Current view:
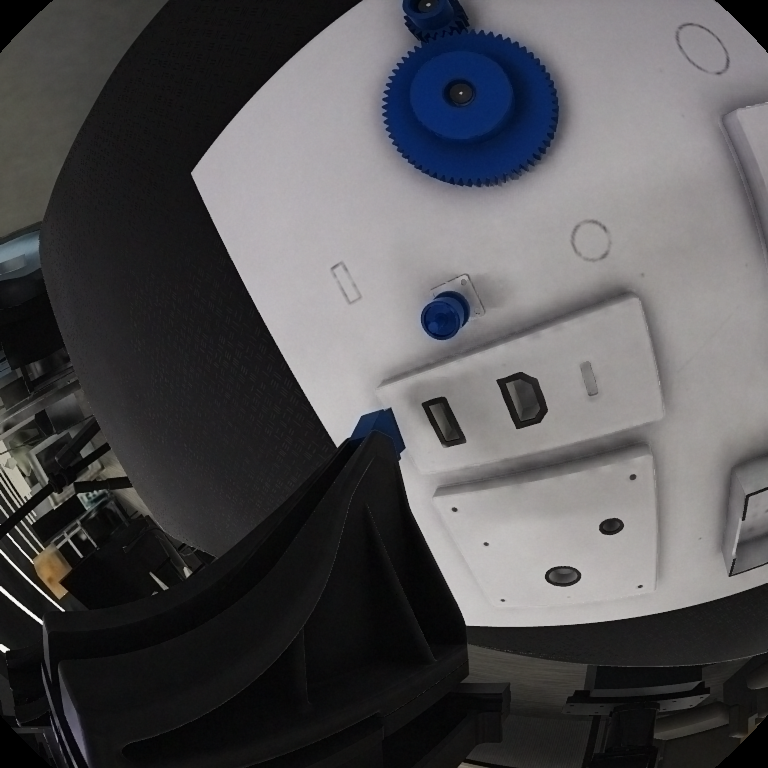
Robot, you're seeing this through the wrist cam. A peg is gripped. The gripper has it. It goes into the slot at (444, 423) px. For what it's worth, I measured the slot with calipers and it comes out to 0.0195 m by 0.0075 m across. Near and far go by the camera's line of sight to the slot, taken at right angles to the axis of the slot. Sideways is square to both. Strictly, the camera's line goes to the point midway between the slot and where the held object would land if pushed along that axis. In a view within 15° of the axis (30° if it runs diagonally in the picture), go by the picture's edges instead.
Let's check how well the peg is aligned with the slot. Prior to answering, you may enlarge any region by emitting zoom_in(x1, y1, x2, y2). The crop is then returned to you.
zoom_in(330, 320, 490, 480)
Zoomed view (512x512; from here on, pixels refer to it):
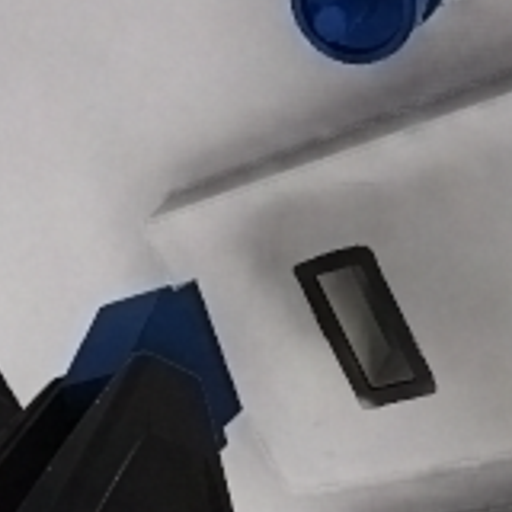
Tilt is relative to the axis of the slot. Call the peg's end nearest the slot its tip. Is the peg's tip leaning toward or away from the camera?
It's leaning away from the camera.
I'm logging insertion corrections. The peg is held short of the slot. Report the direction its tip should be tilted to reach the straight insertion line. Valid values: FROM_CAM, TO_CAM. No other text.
TO_CAM
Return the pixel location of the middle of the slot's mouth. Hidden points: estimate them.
[365, 329]
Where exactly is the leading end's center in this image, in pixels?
[198, 351]
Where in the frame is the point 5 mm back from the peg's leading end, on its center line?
[182, 362]
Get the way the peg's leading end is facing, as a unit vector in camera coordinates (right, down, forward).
[0.42, -0.18, 0.89]
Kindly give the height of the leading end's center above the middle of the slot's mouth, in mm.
15 mm
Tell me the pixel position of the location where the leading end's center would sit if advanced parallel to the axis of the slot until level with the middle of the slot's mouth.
[240, 295]
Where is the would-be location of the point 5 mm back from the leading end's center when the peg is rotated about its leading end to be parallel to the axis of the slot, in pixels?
[182, 371]
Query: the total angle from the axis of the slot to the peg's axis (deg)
15°
